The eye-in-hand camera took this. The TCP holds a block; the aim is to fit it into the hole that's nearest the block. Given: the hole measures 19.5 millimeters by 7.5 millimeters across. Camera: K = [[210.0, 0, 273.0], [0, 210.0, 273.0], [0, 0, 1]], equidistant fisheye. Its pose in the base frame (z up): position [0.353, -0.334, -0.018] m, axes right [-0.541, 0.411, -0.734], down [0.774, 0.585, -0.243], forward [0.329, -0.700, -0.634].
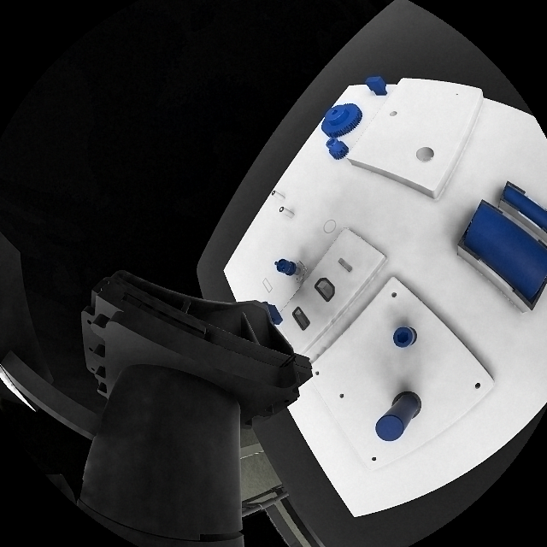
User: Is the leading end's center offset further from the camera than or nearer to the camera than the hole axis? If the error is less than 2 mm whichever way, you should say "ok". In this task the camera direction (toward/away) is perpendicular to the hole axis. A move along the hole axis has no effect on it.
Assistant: Further
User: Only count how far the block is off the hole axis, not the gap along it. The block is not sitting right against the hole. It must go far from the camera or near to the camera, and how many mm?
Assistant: Near to the camera, by 9.8 mm.
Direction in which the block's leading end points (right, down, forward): [0.73, 0.23, 0.64]
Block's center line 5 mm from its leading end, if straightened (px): [272, 314]
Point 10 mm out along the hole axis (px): [293, 317]
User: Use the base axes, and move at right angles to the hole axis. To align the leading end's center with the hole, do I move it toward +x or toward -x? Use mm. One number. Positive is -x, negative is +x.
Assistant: 6.3
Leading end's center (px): [276, 314]
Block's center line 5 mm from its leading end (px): [272, 314]
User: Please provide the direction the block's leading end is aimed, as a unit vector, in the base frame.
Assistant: [-0.01, -0.02, -1.00]
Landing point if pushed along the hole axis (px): [293, 317]
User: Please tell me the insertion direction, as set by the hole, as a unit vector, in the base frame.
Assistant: [0.00, 0.00, -1.00]
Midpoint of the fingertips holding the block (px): [256, 308]
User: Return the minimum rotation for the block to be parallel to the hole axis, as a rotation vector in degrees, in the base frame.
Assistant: [1, -1, 0]
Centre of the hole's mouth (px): [300, 318]
